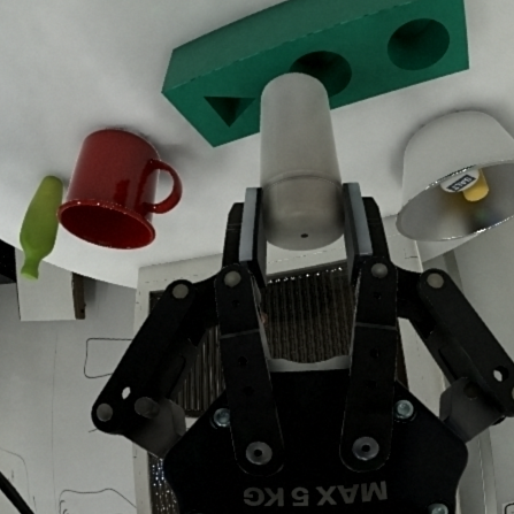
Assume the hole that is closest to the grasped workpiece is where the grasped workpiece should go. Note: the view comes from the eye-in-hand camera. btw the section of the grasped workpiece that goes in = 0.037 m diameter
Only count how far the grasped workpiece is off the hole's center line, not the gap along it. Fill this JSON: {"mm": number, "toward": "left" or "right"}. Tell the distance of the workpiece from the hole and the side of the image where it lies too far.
{"mm": 16.3, "toward": "left"}

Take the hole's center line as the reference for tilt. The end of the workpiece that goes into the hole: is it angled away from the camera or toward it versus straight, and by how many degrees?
Away from the camera, 4.0°

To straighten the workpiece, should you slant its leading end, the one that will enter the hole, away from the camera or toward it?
toward

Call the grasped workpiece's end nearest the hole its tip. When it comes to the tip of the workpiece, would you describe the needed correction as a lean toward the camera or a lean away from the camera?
Toward

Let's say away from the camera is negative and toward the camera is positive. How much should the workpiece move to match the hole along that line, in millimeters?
-5.1 mm
